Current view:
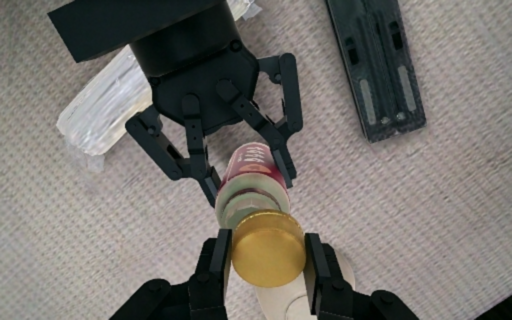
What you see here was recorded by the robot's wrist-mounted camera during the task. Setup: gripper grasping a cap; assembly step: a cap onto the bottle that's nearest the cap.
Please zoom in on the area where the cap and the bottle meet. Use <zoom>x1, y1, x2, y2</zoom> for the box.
<zoom>190, 150, 360, 320</zoom>
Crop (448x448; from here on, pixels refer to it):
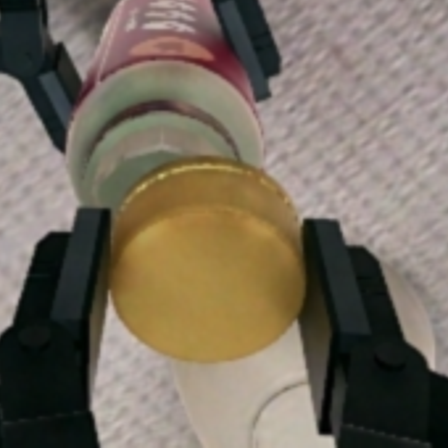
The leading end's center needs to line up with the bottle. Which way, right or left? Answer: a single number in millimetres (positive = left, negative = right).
9.7
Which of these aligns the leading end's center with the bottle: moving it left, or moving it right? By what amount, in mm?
left, 9.7 mm
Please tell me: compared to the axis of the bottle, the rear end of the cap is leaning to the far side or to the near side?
far side
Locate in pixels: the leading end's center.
(206, 234)
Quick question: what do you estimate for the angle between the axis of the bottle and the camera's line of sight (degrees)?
25°
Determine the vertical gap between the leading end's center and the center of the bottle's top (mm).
8.5 mm
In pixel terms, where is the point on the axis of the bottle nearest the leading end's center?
(161, 234)
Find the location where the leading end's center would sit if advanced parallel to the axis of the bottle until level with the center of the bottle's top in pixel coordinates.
(205, 216)
